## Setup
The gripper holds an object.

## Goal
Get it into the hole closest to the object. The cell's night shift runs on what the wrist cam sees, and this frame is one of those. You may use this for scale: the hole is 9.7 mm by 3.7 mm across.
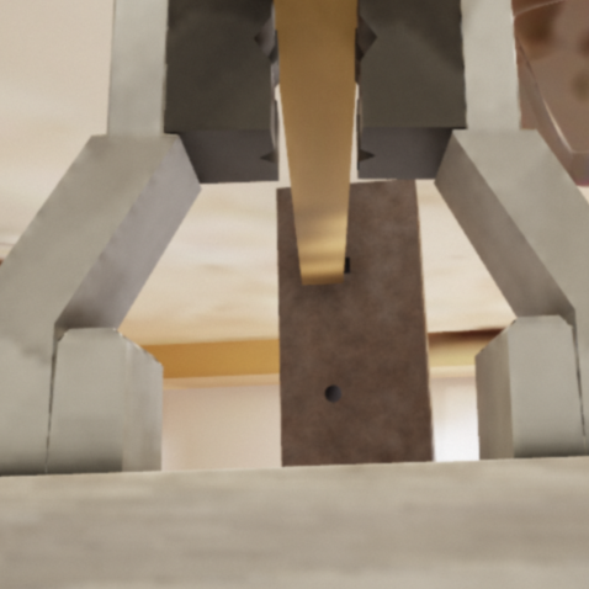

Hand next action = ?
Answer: Swing the object's rear end 6° to the left, pivoting on its leading end. Move the object 4.4 mm toward the top of the picture. Then slide it straight in.
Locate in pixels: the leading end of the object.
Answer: (322, 277)
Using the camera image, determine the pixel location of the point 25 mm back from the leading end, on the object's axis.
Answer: (321, 251)
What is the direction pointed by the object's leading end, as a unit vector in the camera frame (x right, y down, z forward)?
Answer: [-0.06, 0.33, 0.94]
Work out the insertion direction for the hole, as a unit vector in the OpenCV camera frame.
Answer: [0.05, 0.34, 0.94]
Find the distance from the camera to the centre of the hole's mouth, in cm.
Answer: 24.8 cm
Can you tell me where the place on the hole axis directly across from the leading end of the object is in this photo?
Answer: (324, 257)
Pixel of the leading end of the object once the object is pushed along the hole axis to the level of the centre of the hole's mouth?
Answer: (326, 285)
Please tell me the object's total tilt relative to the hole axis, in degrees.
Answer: 6
